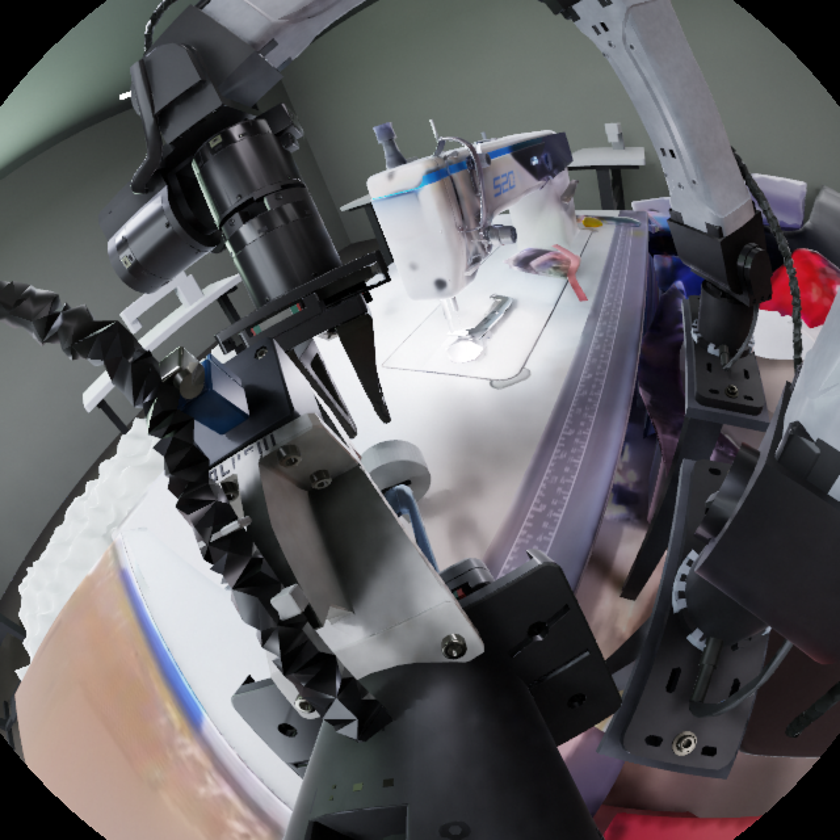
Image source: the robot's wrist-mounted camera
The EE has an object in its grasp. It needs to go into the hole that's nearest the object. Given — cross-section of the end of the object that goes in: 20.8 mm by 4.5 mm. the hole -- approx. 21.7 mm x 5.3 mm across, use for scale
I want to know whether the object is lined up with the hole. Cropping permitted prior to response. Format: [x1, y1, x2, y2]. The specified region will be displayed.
[310, 430, 450, 570]
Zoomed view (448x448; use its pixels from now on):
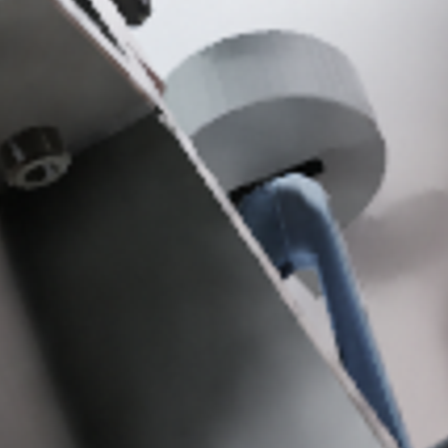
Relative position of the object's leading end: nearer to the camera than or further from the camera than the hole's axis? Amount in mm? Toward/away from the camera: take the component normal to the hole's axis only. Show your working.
Leading end at [273, 187], hole at [274, 182]
Gap along the axis ≈ 3.9 mm
Pushed straight in, it lands at [269, 173]
Its miss has a component of 9.9 px nearer to the camera
Scale that way ≈ 3.19 px/mm
Offset = 9.9 / 3.19 = 3.1 mm
=> 3.1 mm nearer
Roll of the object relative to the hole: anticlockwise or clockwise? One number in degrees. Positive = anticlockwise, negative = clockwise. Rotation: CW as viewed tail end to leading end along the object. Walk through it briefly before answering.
Across its leading end, its midline runs from [244, 200] to [302, 174]
Matched to the hole, that would run from [242, 198] to [303, 175]
So it's rolled about 5° anticlockwise
=> 5
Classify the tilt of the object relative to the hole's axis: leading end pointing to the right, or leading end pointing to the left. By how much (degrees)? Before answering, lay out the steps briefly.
Leading end at [273, 187]
20 mm back along its center line: [292, 262]
If it were straight, that would be at [293, 262]
The difference has a component of 0.7 px to the left
At about 5.15 px/mm, that's 0.7 / 5.15 = 0.1 mm
Its tail end leans asin(0.1 / 20) = 0° that way
=> 0 deg
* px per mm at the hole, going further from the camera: 3.2
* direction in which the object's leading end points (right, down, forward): [-0.24, -0.59, 0.77]
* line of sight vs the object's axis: 49 deg
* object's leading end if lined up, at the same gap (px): [278, 196]
